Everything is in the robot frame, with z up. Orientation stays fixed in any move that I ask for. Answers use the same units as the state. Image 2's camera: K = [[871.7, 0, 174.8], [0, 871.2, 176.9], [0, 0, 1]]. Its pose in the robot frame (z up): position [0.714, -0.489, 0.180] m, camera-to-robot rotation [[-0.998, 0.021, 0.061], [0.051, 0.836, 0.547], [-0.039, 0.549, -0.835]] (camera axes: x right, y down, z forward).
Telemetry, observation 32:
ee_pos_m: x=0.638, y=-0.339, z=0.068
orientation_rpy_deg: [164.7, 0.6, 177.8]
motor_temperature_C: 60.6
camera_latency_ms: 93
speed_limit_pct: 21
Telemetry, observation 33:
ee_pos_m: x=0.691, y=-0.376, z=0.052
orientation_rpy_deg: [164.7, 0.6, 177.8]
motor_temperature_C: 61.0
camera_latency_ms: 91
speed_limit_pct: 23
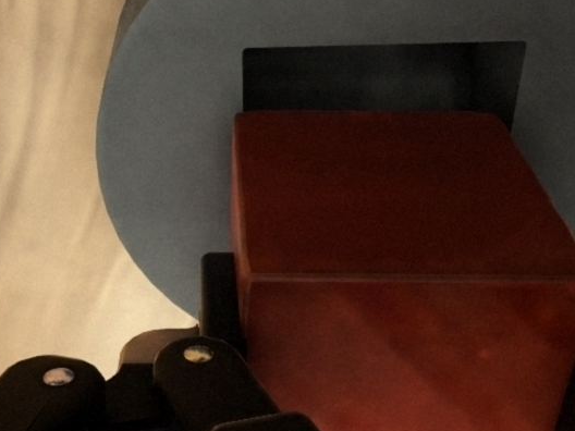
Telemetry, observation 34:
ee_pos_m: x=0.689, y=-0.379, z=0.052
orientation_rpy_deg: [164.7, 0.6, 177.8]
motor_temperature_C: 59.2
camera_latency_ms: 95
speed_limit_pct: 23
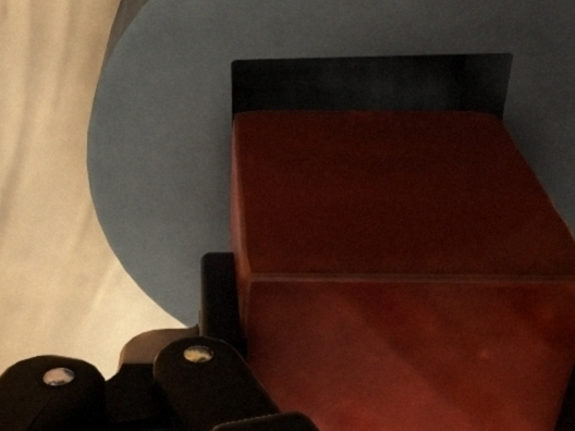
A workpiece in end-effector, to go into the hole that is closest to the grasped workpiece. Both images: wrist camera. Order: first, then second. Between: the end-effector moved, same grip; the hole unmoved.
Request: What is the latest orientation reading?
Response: [164.7, 0.6, 177.8]
